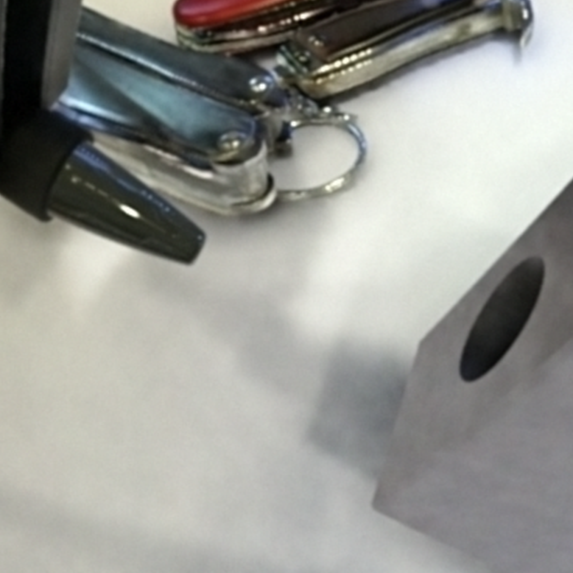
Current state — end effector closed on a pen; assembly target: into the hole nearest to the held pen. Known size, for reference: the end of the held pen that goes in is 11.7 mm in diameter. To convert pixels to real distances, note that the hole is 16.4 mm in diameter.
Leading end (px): (200, 251)
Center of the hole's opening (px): (500, 318)
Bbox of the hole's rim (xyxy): [459, 255, 545, 382]
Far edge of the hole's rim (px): (480, 311)
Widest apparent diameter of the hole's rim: 146 px
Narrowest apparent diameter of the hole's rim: 46 px
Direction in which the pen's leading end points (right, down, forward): [0.87, 0.47, 0.15]
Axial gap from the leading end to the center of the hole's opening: 32.1 mm
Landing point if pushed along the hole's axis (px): (445, 397)
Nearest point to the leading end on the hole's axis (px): (253, 164)
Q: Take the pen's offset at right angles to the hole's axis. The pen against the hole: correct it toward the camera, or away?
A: toward the camera
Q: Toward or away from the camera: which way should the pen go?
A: Toward the camera
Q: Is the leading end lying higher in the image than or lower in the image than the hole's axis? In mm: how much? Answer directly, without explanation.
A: Lower, 11.0 mm
